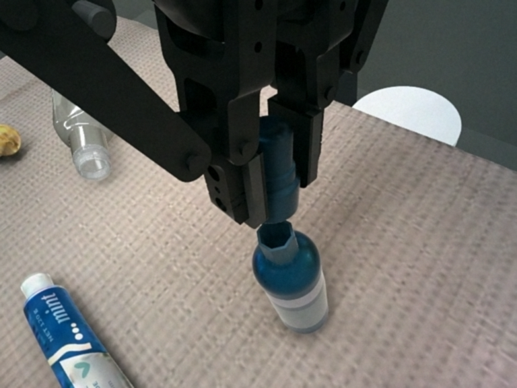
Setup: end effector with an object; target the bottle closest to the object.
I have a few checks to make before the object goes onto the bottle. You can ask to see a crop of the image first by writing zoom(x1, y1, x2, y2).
zoom(160, 90, 360, 290)
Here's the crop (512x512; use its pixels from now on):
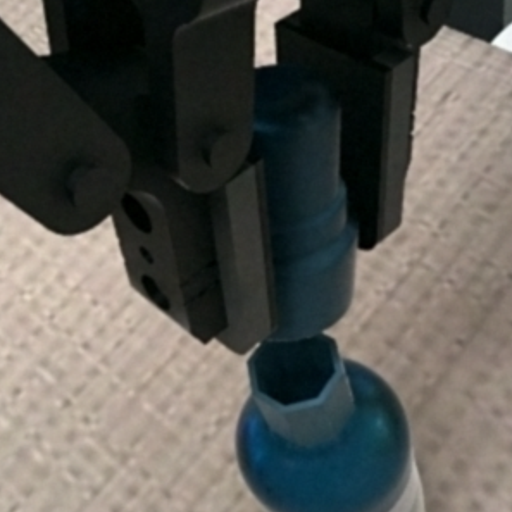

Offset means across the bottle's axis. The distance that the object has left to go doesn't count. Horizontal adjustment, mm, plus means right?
-3.1 mm

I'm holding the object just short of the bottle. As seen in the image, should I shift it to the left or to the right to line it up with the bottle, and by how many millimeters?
To the left, 3.1 mm

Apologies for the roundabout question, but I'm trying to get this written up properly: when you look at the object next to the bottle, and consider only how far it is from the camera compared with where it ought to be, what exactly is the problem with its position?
It's too far from the camera

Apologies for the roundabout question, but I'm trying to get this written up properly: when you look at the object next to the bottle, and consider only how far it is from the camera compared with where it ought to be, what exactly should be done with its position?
Move it closer to the camera

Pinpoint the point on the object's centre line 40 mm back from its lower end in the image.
(271, 106)

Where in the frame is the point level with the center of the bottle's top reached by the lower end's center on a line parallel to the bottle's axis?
(301, 339)

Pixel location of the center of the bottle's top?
(294, 366)

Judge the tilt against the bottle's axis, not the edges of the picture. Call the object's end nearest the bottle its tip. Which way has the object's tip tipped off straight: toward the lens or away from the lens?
Toward the lens, by 7°.

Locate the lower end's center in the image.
(284, 291)

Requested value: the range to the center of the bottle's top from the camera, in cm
16.5 cm

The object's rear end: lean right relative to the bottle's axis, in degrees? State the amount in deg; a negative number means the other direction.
+10

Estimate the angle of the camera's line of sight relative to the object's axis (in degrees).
42°

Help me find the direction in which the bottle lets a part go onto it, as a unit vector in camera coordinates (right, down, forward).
[0.22, 0.55, 0.81]
